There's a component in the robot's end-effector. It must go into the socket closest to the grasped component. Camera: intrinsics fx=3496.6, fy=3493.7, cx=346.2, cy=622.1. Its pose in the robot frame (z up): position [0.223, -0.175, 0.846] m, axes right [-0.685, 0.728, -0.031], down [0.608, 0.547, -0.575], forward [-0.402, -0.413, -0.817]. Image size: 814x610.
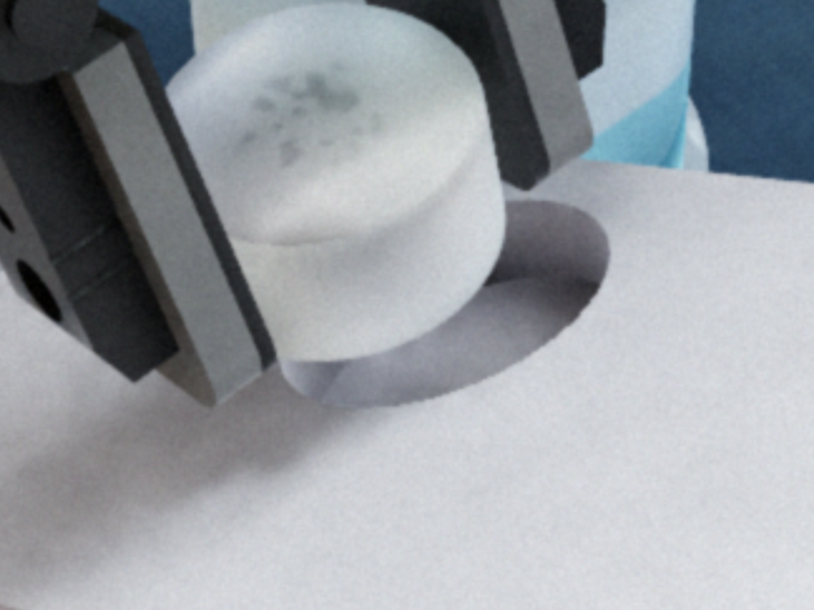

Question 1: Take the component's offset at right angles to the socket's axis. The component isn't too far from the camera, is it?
No, it isn't.
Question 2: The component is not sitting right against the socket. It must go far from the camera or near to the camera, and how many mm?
Far from the camera, by 3 mm.
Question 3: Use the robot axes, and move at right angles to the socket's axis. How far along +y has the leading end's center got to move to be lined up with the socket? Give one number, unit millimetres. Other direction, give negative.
+1
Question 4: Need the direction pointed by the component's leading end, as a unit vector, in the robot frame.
[-0.06, 0.12, -0.99]
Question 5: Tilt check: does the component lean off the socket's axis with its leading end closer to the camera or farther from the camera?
Farther
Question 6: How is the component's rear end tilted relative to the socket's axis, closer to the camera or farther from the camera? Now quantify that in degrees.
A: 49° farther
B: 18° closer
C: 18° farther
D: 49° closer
B
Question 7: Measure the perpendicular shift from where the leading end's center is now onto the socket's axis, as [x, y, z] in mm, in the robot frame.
[-6.8, 1.0, 0.5]
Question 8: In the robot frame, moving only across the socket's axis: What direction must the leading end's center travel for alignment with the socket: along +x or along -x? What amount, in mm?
-x, 7 mm
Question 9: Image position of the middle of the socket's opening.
(443,300)
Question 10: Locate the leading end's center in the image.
(340,236)
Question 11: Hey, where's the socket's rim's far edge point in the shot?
(409,226)
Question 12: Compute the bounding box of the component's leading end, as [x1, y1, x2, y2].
[176, 117, 505, 362]
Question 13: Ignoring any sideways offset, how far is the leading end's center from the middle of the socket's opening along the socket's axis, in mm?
12 mm
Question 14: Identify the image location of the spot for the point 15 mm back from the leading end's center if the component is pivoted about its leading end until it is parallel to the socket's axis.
(279,96)
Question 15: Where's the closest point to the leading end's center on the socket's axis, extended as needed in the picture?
(399,196)
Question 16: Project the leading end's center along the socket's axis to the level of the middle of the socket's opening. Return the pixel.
(385,340)
